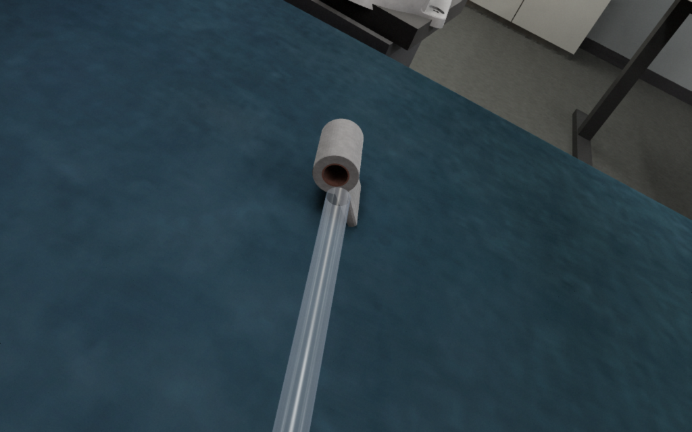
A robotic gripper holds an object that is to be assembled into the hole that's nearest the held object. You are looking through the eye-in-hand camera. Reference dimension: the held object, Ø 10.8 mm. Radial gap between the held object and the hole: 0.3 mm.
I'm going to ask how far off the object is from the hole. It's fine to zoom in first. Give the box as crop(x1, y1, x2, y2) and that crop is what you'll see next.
crop(280, 130, 420, 270)
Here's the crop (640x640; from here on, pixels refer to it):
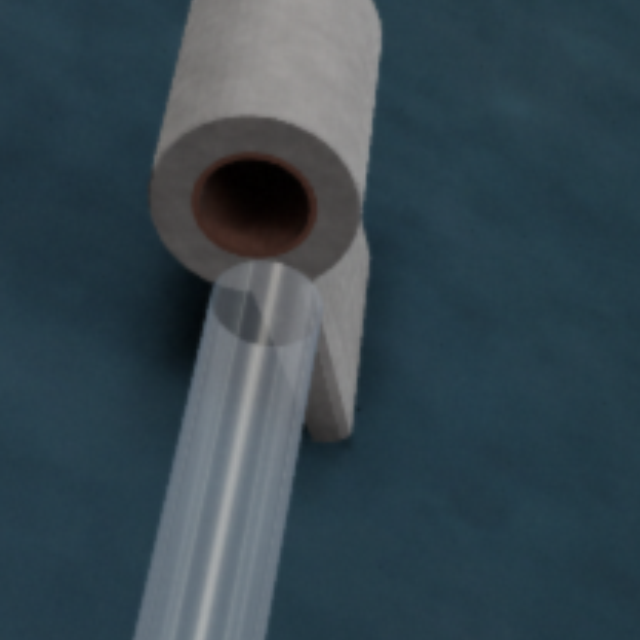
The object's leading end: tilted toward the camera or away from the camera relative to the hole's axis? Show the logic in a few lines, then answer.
Leading end at (266, 304)
30 mm back along its center line: (221, 529)
If it were straight, that would be at (234, 508)
The difference has a component of 23.8 px away from the camera
At about 8.61 px/mm, that's 23.8 / 8.61 = 2.8 mm
Its rear end leans asin(2.8 / 30) = 5° that way, so its leading end points toward the camera
=> toward
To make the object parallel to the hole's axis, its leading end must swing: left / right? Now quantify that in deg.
left, 2°
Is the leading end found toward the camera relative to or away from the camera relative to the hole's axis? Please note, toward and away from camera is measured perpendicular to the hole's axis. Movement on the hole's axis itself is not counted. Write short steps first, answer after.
Leading end at (266, 304), hole at (254, 206)
Gap along the axis ≈ 20.1 mm
Pushed straight in, it lands at (285, 188)
Its miss has a component of 22.5 px toward the camera
Scale that way ≈ 8.09 px/mm
Offset = 22.5 / 8.09 = 2.8 mm
=> toward
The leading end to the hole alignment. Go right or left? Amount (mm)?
left, 2.8 mm
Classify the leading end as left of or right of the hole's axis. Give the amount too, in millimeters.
right, 2.8 mm
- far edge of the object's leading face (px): (259, 345)
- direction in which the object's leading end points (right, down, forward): [0.12, -0.68, 0.72]
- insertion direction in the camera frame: [0.08, -0.62, 0.78]
